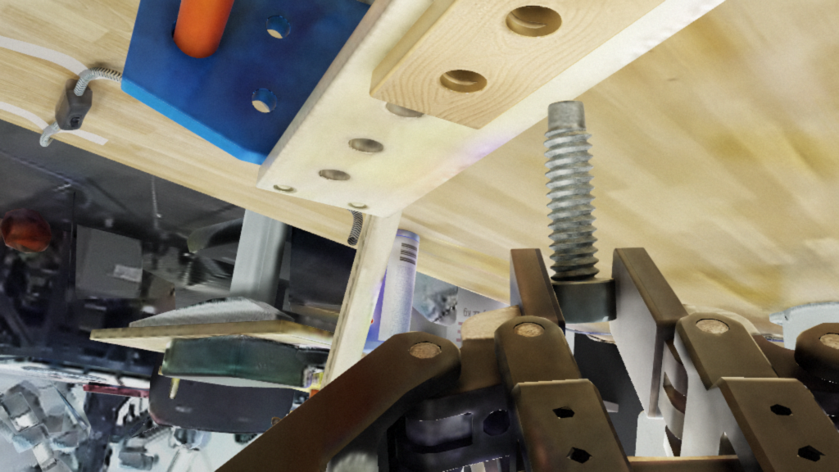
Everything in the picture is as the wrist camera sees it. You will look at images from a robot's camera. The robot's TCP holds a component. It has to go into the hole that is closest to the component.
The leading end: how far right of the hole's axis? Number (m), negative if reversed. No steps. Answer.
0.0088

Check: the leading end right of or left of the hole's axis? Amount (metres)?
Right, 0.0088 m

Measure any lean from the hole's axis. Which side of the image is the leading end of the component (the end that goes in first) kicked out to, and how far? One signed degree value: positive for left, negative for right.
6.7°

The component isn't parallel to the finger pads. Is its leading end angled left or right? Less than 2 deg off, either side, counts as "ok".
ok

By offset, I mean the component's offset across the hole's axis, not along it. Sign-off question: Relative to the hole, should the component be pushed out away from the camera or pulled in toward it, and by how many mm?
In toward the camera, 1.2 mm

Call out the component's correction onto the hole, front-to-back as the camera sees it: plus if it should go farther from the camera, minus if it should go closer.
-1.2 mm

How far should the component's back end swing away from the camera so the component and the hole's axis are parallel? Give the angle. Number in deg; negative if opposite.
-16.2

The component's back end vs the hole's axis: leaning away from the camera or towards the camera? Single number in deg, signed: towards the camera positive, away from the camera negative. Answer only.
-16.2
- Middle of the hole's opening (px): (533, 22)
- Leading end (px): (565, 103)
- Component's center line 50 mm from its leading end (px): (577, 315)
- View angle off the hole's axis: 56.8 deg
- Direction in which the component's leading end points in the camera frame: [-0.05, -1.00, 0.02]
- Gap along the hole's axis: 0.0208 m
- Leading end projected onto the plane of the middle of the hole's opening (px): (569, 26)
